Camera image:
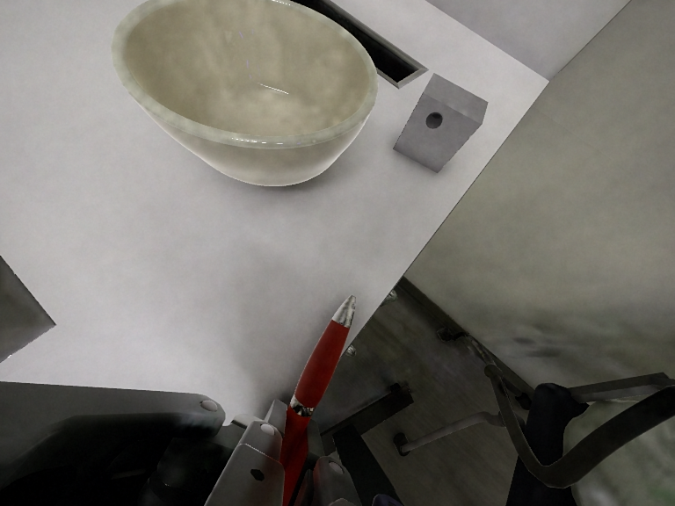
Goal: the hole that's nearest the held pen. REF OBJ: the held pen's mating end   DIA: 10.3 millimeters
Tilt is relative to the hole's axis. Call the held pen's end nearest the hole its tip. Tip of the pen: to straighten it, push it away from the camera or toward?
Away
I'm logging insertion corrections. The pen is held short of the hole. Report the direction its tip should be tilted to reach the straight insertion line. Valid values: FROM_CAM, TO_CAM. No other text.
FROM_CAM
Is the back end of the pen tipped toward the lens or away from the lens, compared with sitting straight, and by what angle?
Away from the lens, 12.4°
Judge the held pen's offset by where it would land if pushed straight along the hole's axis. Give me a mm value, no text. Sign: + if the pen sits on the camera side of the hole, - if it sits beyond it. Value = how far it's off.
-9.1
